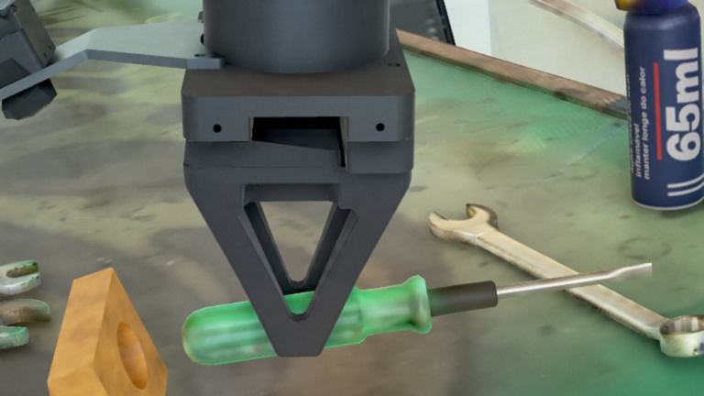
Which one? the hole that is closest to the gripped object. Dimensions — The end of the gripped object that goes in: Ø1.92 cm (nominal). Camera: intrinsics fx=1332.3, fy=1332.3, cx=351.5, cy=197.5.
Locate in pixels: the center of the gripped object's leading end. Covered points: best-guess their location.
[182, 340]

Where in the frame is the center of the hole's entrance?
[132, 355]

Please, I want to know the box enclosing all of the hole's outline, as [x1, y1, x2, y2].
[116, 322, 147, 389]

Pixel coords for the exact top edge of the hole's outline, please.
[121, 321]

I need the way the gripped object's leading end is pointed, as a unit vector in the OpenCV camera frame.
[-0.99, 0.15, -0.01]

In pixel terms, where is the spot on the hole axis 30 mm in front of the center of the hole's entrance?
[214, 328]

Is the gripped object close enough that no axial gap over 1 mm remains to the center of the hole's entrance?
No

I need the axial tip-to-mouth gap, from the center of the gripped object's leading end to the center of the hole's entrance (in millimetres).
18.4

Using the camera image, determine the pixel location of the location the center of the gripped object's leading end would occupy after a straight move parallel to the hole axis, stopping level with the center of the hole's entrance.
[132, 356]

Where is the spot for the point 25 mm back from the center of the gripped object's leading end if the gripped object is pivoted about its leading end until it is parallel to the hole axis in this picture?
[252, 317]

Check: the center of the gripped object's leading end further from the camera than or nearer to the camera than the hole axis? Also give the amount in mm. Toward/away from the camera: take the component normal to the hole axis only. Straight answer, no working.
0.3 mm nearer

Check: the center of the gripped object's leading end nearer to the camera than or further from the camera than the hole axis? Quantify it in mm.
0.3 mm nearer

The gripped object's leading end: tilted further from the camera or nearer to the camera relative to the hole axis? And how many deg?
9° nearer

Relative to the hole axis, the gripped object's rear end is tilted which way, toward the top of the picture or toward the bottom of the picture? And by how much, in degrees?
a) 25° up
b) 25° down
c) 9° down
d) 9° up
c

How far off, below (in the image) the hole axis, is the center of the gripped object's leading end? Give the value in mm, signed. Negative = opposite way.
0.3
